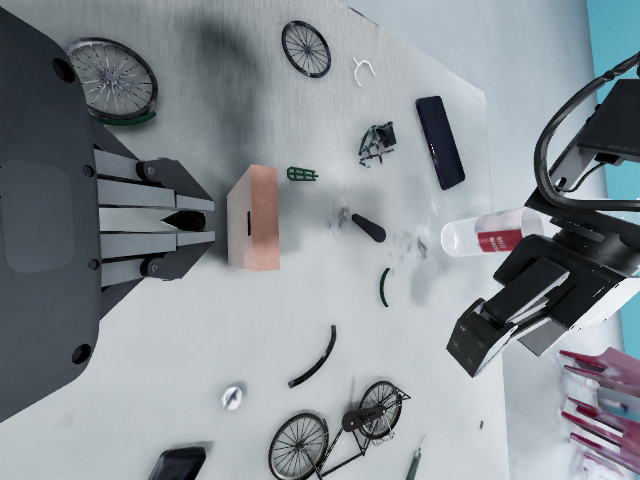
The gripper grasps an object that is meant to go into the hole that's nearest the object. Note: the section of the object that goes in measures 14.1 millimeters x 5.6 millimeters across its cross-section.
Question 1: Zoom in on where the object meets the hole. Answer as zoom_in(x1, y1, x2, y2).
zoom_in(150, 170, 270, 290)
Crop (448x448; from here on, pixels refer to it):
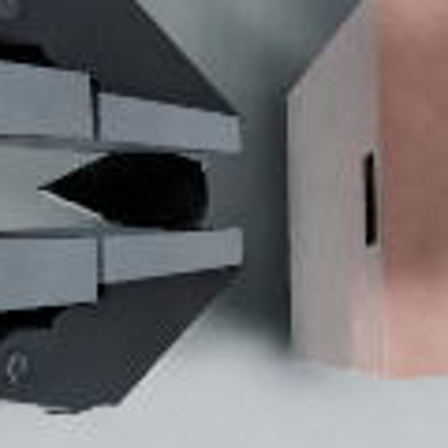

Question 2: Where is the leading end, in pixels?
[209, 193]

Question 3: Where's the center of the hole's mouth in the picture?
[369, 199]

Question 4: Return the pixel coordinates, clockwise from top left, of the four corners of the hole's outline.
[363, 157], [374, 150], [376, 243], [365, 246]

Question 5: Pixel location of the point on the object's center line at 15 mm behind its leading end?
[112, 190]

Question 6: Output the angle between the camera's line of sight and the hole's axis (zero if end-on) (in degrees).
76

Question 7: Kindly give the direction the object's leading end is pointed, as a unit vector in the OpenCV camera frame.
[0.96, 0.01, 0.27]

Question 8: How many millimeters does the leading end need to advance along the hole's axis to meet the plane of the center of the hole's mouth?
26.5 mm

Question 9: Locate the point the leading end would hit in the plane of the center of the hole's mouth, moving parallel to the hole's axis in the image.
[366, 197]

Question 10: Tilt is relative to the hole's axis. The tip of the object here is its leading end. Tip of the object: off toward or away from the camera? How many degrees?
Toward, 14°

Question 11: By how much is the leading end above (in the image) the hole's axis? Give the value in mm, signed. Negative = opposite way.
0.3

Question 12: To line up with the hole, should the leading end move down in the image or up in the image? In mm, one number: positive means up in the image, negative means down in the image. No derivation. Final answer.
-0.3

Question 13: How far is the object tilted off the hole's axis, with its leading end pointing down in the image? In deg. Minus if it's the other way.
0

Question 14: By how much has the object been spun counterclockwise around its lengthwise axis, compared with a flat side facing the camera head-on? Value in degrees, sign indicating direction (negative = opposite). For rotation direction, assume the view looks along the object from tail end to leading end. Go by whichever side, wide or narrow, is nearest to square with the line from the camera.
15

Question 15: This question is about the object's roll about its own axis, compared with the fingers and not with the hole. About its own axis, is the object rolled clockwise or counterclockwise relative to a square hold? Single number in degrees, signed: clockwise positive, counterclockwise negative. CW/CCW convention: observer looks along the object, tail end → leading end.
-15

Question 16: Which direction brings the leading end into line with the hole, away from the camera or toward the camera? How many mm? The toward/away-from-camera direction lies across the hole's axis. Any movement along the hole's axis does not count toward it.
Can't tell exactly from this view: probably between 6.0 mm toward and 6.0 mm away. I'd look again from closer, or from another side.
